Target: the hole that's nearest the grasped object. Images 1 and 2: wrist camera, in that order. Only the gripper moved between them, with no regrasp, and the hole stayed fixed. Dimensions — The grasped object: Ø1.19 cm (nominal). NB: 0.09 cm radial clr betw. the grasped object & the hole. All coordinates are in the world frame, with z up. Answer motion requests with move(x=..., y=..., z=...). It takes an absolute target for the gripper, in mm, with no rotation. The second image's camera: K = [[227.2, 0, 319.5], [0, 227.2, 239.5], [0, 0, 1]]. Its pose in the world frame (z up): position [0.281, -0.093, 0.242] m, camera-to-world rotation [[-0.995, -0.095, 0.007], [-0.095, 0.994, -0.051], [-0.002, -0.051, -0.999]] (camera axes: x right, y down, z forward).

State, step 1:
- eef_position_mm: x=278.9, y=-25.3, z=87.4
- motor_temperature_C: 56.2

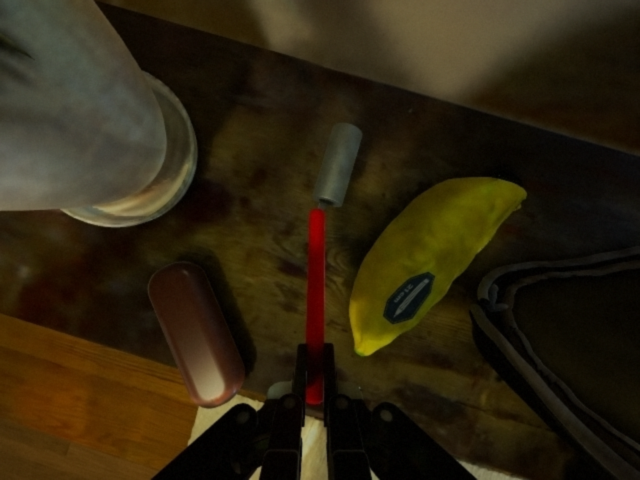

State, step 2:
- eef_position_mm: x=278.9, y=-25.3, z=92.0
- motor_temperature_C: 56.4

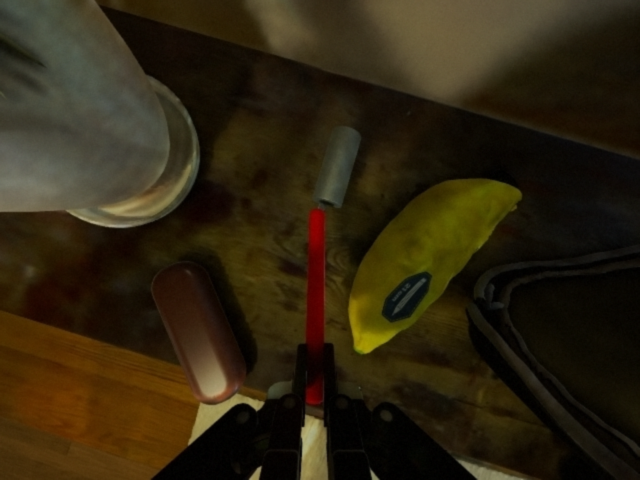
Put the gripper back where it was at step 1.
move(x=278.9, y=-25.3, z=87.4)

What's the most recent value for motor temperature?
56.4 C

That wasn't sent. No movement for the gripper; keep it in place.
move(x=278.9, y=-25.3, z=92.0)
